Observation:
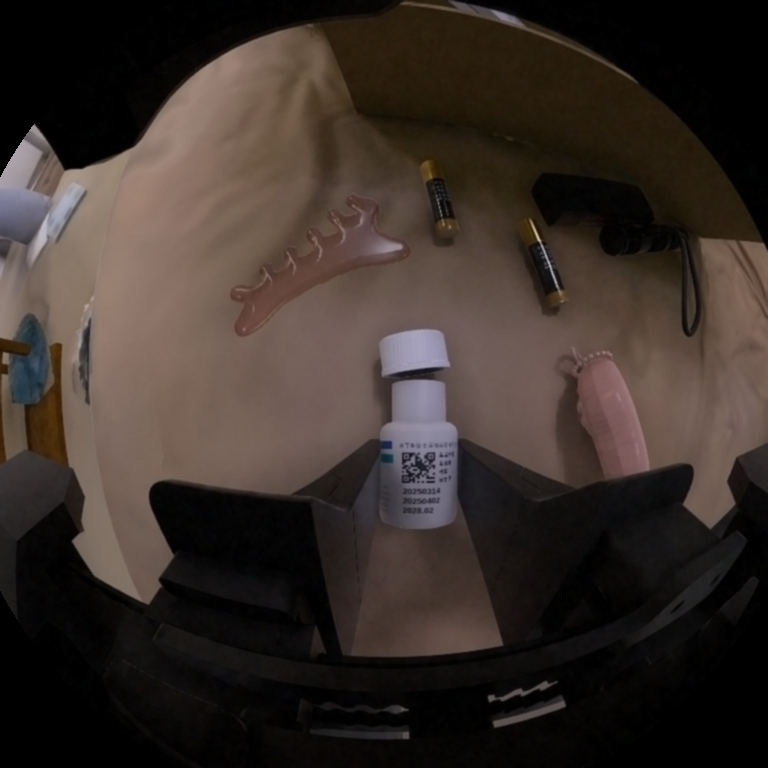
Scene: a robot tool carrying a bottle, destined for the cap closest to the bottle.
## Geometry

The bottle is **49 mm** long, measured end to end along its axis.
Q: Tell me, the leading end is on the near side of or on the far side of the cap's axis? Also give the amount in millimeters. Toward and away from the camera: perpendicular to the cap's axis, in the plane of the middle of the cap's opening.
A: Unclear from this view: probably between 7.0 mm to the near side and 9.0 mm to the far side. I'd look again from closer, or from another side.

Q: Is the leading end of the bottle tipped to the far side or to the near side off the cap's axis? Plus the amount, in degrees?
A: far side, 8°
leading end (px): (418, 385)
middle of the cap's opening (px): (416, 372)
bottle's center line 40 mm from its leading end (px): (418, 497)
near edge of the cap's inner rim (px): (415, 369)
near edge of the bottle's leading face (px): (418, 379)
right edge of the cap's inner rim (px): (445, 368)
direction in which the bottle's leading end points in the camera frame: [0.01, -0.98, 0.19]
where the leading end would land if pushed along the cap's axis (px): (416, 372)
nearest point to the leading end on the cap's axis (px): (418, 385)
